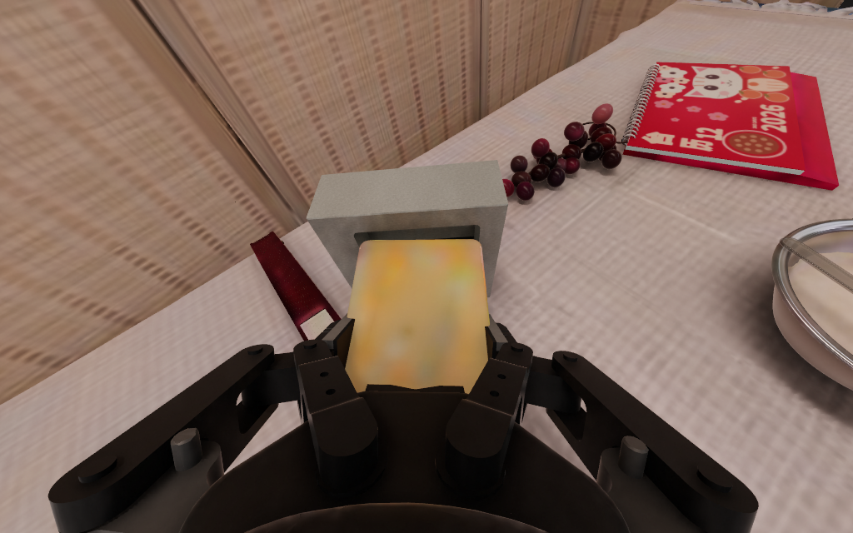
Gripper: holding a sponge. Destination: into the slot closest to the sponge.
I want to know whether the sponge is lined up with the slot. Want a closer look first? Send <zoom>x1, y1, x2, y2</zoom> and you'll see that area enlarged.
<zoom>350, 160, 620, 430</zoom>
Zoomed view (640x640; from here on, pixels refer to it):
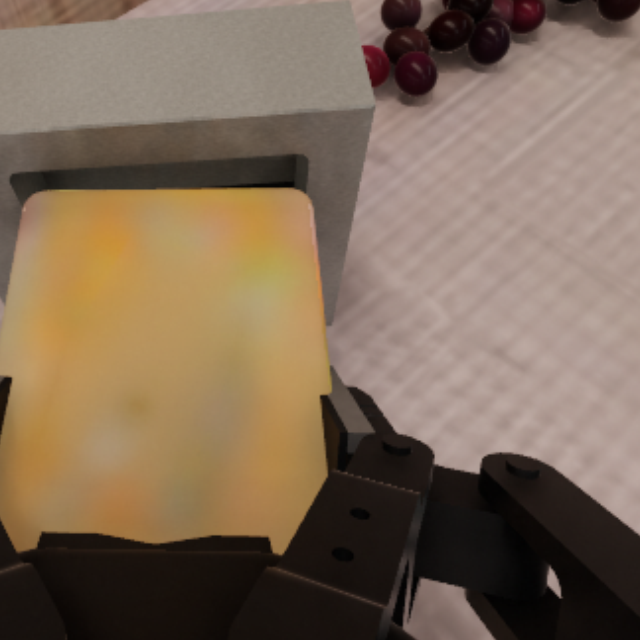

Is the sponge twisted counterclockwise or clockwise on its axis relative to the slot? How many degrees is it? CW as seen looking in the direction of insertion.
Clockwise, 3 degrees

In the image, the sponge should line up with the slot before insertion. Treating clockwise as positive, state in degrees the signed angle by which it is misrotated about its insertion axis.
+3°

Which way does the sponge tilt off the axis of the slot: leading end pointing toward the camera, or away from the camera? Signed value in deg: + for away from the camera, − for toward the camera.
-4
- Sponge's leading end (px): (170, 218)
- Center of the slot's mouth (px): (163, 207)
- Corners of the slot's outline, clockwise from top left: (5, 173), (310, 153), (302, 236), (43, 251)
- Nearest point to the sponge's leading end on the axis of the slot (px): (162, 217)
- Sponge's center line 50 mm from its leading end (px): (163, 396)
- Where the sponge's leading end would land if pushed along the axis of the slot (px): (170, 208)
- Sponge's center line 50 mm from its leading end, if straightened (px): (167, 391)
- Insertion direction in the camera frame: [0.00, -0.82, 0.57]

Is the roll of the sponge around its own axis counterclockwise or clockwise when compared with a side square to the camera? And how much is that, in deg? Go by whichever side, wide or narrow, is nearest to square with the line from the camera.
Counterclockwise, 5 degrees
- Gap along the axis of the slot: 4 mm

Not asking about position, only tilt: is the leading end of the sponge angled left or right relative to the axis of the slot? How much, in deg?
Right, 1 degree
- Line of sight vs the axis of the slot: 51 degrees
